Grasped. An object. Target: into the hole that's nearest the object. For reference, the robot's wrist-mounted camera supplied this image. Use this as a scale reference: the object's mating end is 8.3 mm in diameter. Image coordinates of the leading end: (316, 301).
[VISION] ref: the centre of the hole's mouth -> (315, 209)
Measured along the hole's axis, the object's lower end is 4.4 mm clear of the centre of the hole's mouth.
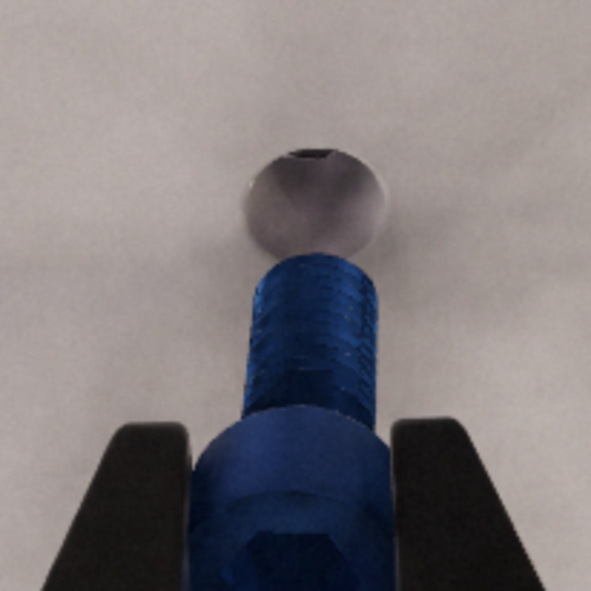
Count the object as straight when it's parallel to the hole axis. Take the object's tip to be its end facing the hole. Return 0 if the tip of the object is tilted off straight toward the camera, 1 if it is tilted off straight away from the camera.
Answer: 1

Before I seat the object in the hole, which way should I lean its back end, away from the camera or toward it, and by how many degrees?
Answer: Away from the camera, by 2 degrees.

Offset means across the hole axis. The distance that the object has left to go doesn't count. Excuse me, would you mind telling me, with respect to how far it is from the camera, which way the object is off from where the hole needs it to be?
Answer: Too far from the camera

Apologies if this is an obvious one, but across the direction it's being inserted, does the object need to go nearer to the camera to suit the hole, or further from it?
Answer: nearer

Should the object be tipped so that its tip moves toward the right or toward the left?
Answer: Its tip should move toward the left.

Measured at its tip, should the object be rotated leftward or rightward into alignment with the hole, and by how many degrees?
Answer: Leftward, 5°

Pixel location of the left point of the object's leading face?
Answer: (253, 302)

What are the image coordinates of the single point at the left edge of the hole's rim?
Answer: (246, 213)

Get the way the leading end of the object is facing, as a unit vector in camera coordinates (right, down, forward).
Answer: [0.04, -0.51, 0.86]

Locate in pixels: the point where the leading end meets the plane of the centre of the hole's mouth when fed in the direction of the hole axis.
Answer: (313, 263)

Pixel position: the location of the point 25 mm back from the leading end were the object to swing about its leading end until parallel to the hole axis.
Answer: (332, 555)
